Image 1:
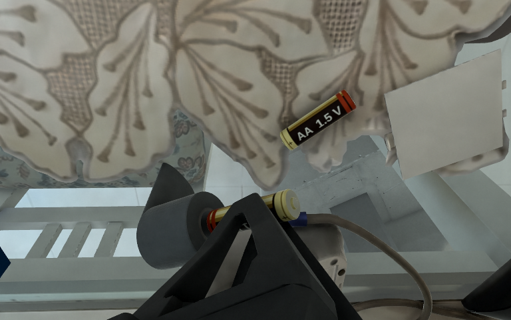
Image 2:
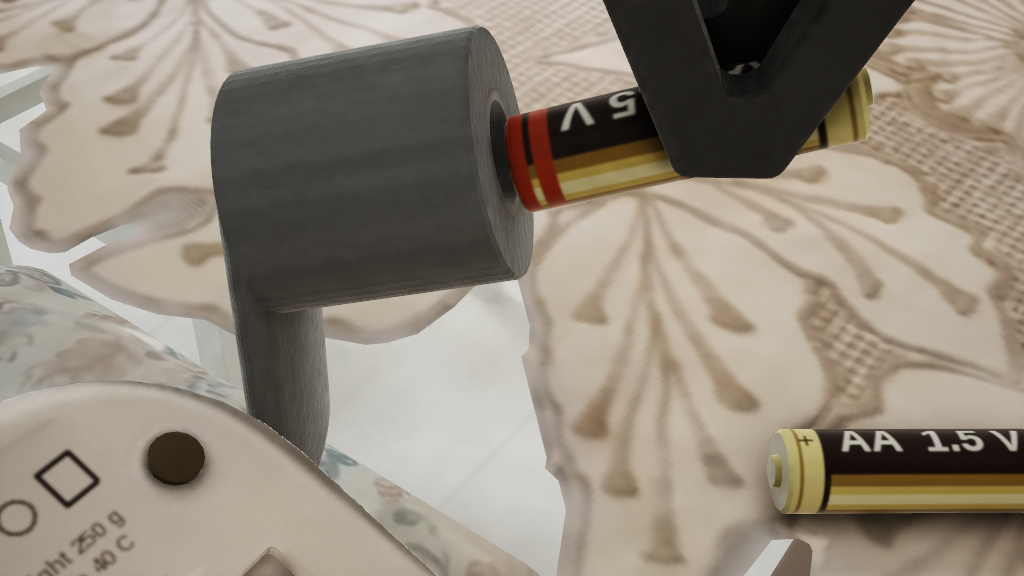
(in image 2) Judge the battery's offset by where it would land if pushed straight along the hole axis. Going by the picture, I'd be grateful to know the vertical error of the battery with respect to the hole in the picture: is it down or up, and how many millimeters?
Down, 2.1 mm

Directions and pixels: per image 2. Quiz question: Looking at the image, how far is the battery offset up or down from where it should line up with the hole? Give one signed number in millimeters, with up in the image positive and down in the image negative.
-2.1 mm

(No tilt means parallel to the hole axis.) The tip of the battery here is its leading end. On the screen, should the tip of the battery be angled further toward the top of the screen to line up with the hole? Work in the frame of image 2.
Yes

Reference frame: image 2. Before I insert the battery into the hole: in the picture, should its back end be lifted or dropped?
Dropped
